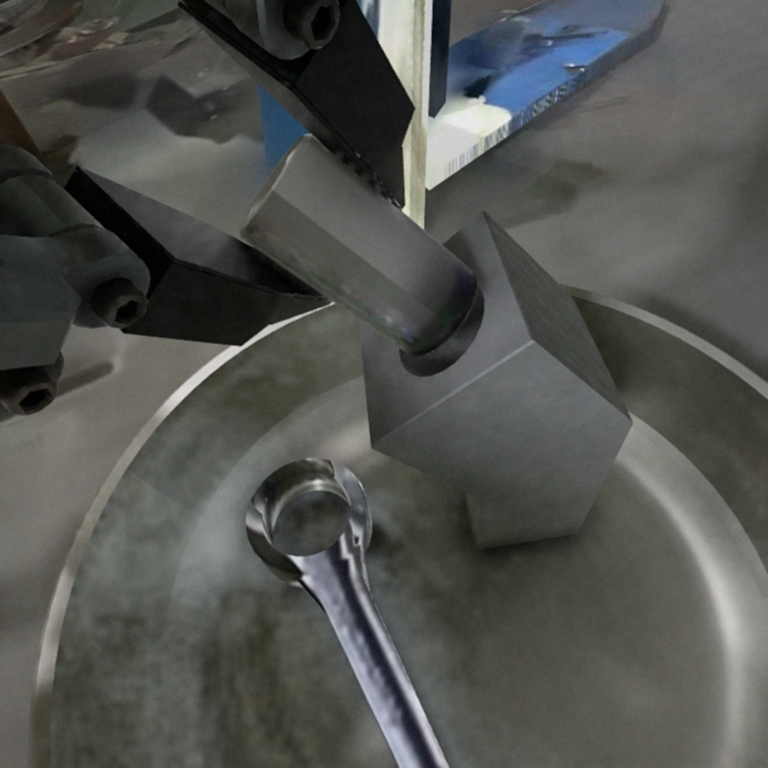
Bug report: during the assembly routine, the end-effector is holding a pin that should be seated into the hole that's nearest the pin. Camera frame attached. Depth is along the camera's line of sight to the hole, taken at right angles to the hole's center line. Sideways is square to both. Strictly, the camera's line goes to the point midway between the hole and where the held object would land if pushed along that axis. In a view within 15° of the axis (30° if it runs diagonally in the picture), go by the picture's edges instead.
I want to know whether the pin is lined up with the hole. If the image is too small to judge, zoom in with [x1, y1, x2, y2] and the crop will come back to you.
[120, 60, 530, 470]
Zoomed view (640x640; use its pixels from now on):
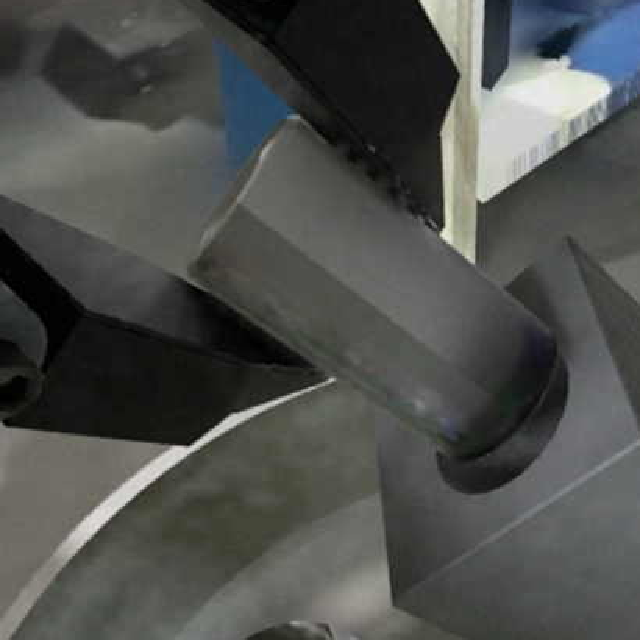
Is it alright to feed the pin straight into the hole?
No. Swing the pin's rear end 10 deg towards the camera, pivoting on its leading end. Shift the pin 2.6 mm down in the image and 1.2 mm away from the camera. Then slide it straight in.
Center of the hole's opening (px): (498, 416)
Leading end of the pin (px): (501, 397)
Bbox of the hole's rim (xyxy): [435, 340, 569, 495]
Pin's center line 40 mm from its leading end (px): (279, 227)
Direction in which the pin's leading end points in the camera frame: [0.75, 0.49, 0.44]
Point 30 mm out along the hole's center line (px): (350, 310)
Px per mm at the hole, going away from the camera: 4.0
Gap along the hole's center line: 2.5 mm
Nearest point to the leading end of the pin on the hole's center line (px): (487, 408)
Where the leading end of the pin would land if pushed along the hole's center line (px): (512, 405)
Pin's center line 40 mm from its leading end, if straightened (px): (288, 239)
